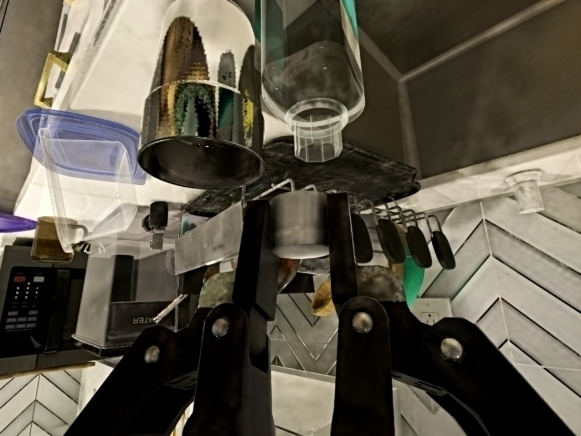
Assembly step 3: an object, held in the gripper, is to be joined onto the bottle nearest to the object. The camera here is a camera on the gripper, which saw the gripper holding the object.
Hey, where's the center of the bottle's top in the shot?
(318, 152)
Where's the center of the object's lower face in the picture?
(300, 203)
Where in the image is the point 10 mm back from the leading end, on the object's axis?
(301, 228)
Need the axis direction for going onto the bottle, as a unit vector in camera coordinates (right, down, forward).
[-0.03, -0.97, 0.25]
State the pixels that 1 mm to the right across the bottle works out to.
2.7
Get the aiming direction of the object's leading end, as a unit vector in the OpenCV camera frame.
[-0.03, -0.94, 0.34]
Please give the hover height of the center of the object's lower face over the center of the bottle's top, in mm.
18.0
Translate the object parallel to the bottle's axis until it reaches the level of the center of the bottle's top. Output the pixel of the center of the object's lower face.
(298, 158)
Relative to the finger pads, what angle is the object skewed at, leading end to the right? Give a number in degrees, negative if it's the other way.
0
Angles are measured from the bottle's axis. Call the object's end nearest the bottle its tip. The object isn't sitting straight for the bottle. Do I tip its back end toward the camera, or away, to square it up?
Away
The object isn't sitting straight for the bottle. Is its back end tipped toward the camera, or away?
Toward
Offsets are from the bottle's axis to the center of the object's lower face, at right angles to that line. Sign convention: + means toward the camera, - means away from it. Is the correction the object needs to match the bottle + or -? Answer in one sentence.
The correction is +.
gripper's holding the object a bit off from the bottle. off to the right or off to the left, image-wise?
to the left
